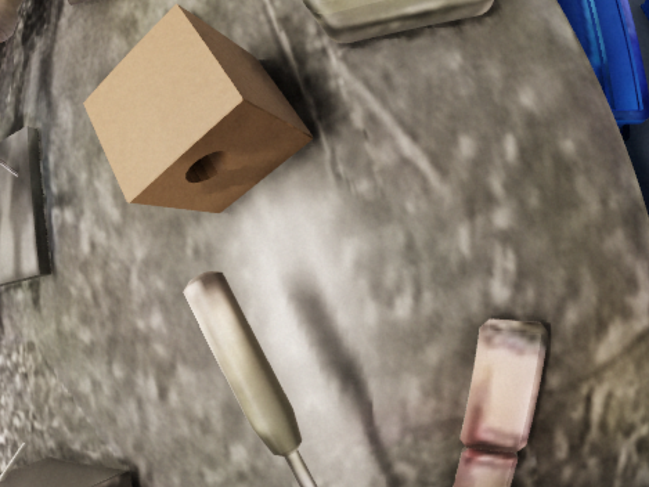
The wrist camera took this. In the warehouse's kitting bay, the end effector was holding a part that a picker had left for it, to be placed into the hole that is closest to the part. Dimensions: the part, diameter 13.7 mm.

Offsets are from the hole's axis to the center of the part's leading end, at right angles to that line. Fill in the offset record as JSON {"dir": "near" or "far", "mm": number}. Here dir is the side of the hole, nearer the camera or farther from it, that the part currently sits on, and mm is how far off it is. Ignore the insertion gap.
{"dir": "far", "mm": 7}

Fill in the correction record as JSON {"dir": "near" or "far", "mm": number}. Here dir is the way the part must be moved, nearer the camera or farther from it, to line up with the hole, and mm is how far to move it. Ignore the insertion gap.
{"dir": "near", "mm": 7}

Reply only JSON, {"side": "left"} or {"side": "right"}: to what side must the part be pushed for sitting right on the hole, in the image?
{"side": "right"}

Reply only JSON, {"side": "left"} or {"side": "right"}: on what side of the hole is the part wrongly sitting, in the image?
{"side": "left"}

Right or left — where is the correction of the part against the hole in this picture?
Right

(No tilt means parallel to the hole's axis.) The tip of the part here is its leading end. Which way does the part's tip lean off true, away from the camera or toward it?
Toward

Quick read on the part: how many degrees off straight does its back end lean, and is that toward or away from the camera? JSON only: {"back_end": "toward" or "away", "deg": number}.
{"back_end": "away", "deg": 3}

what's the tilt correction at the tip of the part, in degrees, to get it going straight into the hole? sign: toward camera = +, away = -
-3°
